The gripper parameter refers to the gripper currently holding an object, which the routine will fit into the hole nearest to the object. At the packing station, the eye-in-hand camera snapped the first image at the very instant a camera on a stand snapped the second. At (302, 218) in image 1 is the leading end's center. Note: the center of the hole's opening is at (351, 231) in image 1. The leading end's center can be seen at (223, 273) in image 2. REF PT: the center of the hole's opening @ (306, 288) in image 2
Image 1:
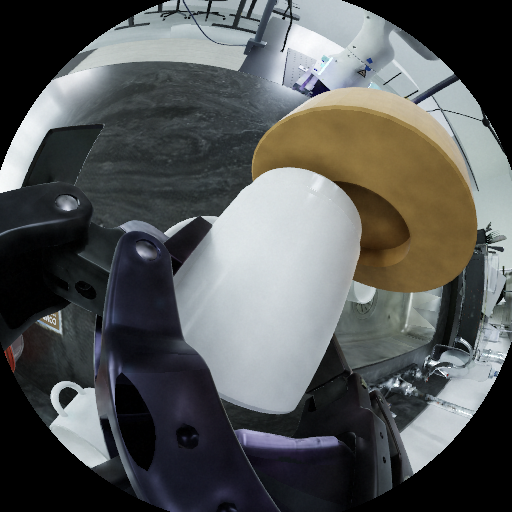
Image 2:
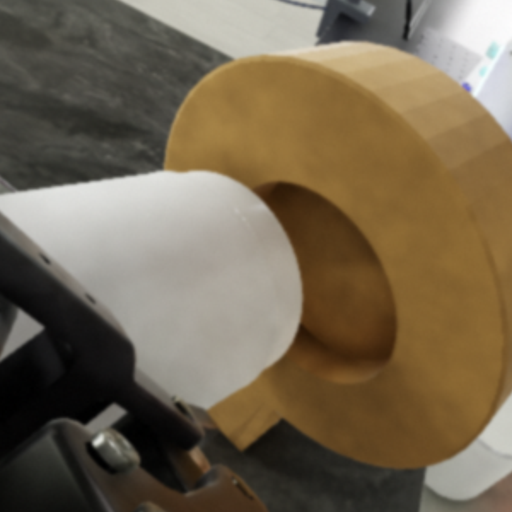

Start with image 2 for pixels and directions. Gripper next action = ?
Tilt the object's tail end 5° down in the image and 11° farther from the camera, pivoting on its leading end. Shift the object 17.2 mm down in the image and 22.1 mm closer to the camera. Then push it straight in.
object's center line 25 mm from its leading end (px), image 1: (284, 252)
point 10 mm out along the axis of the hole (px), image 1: (345, 244)
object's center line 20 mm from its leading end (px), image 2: (173, 292)
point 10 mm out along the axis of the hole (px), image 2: (283, 302)
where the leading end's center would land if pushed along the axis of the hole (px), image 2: (245, 262)
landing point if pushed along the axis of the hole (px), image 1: (310, 207)
